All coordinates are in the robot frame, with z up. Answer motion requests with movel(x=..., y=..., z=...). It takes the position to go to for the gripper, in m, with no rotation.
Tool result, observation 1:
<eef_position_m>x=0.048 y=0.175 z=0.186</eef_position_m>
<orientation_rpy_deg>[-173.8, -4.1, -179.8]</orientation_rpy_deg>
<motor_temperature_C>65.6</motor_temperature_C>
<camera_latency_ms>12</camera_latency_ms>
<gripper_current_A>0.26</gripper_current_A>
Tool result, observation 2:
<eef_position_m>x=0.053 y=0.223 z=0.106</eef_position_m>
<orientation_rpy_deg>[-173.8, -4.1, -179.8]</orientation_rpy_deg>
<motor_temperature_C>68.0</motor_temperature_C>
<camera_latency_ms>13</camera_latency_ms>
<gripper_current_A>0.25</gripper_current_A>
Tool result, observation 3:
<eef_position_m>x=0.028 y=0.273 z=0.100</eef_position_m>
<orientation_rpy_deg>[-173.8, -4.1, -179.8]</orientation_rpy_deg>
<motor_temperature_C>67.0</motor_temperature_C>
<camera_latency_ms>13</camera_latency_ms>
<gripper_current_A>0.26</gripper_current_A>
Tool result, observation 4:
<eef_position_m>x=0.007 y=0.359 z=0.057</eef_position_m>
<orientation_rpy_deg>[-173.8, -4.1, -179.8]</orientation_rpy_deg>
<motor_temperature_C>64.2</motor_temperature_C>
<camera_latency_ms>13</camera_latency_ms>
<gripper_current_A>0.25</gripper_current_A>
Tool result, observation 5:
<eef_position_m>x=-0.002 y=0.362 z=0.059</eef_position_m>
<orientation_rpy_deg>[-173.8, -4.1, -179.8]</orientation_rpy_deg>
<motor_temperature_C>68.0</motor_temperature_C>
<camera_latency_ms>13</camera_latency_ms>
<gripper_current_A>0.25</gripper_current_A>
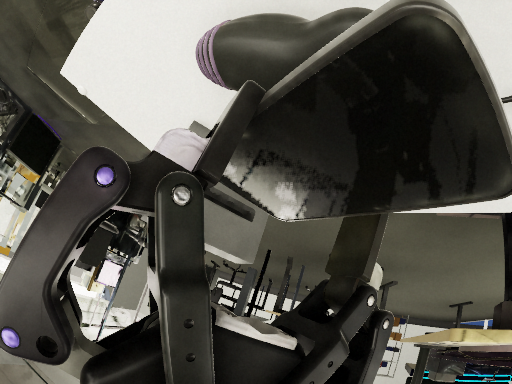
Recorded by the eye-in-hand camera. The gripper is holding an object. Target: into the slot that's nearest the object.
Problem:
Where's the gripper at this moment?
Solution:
x=-0.002 y=0.362 z=0.059
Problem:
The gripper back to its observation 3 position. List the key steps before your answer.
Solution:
Now at x=-0.002 y=0.362 z=0.059
Move by x=0.030 y=-0.089 z=0.041
x: -0.002 + 0.030 = 0.028
y: 0.362 - 0.089 = 0.273
z: 0.059 + 0.041 = 0.100
Answer: movel(x=0.028, y=0.273, z=0.100)
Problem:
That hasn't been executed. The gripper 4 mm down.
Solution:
movel(x=-0.002, y=0.362, z=0.055)
